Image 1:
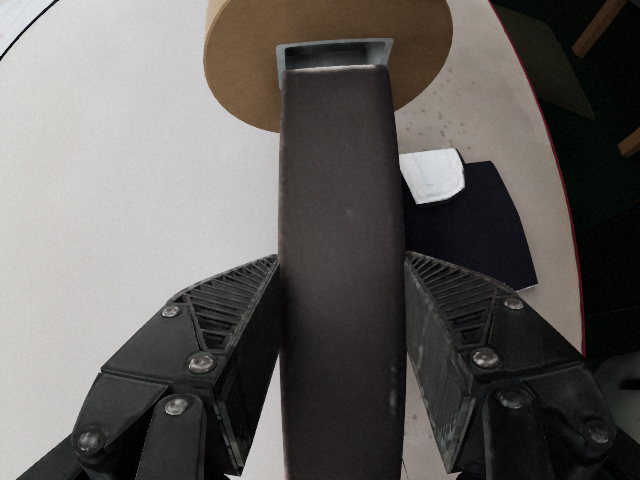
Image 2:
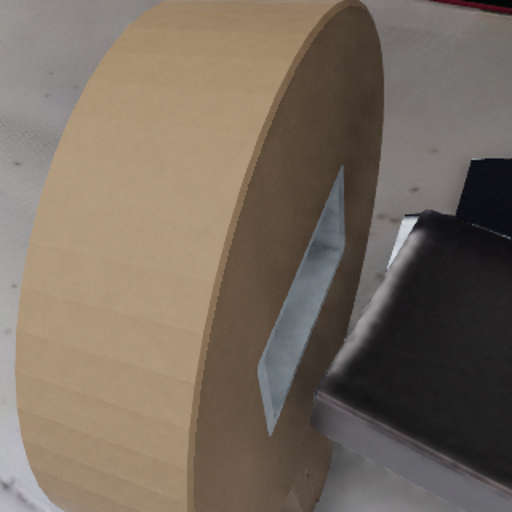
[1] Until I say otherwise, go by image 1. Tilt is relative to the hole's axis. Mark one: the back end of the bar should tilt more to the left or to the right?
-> right
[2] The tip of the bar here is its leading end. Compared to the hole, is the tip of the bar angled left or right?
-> Right.
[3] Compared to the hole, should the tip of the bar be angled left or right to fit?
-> Left.
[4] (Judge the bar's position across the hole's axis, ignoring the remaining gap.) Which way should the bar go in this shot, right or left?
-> It should go right.
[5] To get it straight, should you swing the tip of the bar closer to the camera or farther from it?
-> farther
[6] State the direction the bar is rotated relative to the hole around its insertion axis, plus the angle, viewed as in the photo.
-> counterclockwise, 9.6°
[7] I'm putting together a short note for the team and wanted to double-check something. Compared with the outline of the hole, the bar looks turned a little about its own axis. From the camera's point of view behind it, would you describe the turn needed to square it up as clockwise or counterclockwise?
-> Clockwise
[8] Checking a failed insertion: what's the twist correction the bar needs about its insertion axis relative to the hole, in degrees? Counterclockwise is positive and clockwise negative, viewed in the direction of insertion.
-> -9.6°
